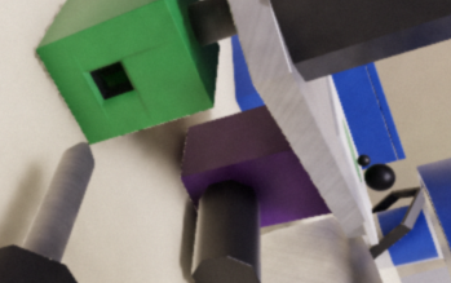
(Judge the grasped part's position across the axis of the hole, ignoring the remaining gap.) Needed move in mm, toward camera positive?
-1.5 mm

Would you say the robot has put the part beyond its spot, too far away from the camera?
No

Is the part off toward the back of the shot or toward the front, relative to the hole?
Toward the front
